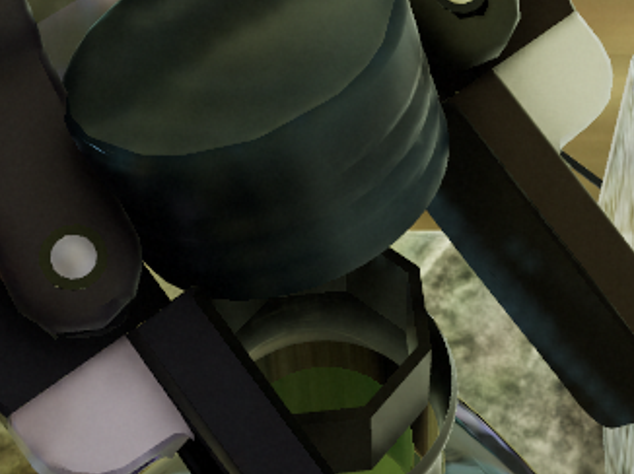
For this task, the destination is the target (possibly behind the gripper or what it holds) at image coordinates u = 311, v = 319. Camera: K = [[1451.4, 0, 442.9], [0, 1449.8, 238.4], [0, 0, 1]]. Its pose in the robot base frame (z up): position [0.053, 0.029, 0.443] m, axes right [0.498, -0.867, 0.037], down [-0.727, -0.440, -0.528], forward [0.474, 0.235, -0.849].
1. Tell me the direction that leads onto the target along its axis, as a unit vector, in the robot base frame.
[0.00, 0.00, -1.00]
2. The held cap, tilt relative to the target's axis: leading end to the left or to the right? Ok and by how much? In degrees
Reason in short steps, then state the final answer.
Leading end at (288, 177)
10 mm back along its center line: (255, 99)
If it were straight, that would be at (282, 115)
The difference has a component of 26.4 px to the left
At about 10.97 px/mm, that's 26.4 / 10.97 = 2.4 mm
Its upper end leans asin(2.4 / 10) = 14° that way, so its leading end points to the right
Final answer: Right, 14°
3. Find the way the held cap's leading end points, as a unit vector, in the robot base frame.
[-0.06, -0.35, -0.94]
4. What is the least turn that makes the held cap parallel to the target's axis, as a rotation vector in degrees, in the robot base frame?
[20, -4, 0]
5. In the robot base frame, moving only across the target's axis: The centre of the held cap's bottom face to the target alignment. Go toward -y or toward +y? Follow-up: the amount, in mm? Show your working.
Move to the right ≈ 1.1 mm, along [0.60, -0.80, 0.00]
Move further from the camera ≈ -3.4 mm, along [0.80, 0.60, 0.00]
y: 1.1 × -0.8 + -3.4 × 0.6 = -2.9 mm
Final answer: -y, 2.9 mm
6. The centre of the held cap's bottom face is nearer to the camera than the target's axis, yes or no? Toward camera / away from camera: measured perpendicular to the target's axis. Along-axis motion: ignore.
No
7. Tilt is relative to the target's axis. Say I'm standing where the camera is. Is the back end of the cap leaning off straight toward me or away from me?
Away
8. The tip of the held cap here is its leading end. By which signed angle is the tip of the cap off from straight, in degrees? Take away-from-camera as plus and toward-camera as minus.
-15°
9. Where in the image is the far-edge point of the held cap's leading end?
(290, 75)
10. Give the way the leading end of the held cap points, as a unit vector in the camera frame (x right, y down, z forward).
[0.24, 0.69, 0.68]
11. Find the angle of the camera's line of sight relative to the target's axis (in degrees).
29°
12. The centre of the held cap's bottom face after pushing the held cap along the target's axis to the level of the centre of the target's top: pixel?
(299, 293)
